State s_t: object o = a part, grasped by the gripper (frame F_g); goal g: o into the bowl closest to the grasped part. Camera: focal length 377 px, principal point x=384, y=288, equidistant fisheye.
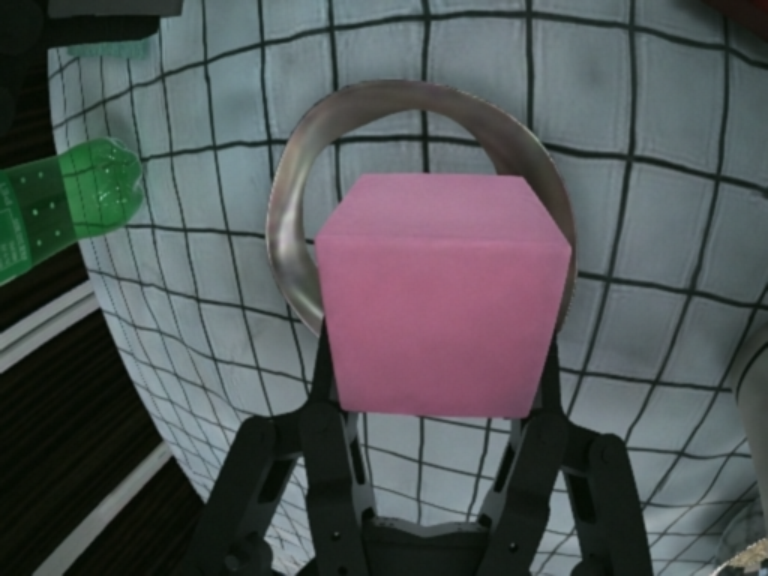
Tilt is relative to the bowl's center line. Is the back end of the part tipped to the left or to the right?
right
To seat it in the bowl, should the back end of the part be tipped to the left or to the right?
left
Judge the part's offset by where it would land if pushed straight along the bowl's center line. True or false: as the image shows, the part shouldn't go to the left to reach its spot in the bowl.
False
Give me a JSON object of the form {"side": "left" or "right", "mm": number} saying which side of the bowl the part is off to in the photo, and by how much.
{"side": "right", "mm": 20}
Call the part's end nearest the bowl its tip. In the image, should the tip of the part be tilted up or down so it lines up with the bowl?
down
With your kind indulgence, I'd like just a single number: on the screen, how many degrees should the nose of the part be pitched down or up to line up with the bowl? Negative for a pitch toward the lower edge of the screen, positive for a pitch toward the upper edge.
-3°
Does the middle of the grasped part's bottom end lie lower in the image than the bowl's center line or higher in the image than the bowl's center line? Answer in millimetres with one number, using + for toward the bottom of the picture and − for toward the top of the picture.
-13
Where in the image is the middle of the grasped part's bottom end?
x=441, y=246
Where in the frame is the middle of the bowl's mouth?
x=399, y=255
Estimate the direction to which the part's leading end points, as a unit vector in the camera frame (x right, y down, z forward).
[0.14, -0.52, 0.84]
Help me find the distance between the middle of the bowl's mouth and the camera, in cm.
15.0 cm
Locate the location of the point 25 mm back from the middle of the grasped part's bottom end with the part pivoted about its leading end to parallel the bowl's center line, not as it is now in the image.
x=420, y=278
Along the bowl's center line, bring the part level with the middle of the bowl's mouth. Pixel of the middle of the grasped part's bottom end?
x=451, y=231
